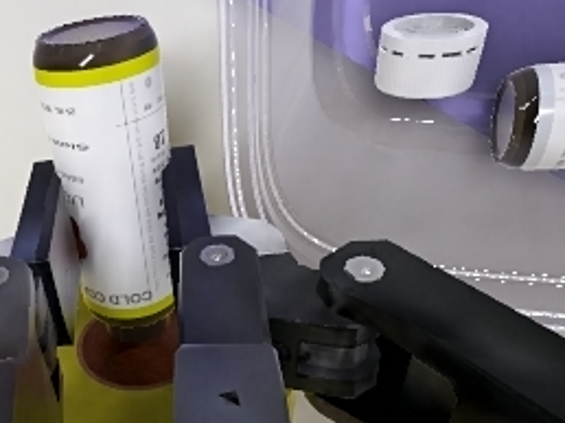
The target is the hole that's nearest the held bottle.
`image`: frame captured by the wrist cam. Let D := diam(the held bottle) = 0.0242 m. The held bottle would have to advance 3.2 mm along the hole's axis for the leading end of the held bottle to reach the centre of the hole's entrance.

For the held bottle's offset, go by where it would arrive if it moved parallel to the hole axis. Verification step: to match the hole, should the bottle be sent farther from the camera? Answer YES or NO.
NO

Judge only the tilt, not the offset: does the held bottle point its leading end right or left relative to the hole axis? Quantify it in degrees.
1° right

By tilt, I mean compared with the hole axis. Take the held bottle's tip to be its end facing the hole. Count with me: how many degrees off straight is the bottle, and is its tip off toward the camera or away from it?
2 degrees, toward the camera.

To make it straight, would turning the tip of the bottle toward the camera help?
No
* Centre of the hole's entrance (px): (140, 341)
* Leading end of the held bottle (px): (137, 321)
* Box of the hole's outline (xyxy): [81, 303, 199, 386]
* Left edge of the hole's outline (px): (81, 349)
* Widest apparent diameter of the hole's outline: 119 px
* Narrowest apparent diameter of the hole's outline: 82 px
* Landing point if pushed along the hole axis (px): (139, 330)
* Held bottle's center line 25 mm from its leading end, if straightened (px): (126, 239)
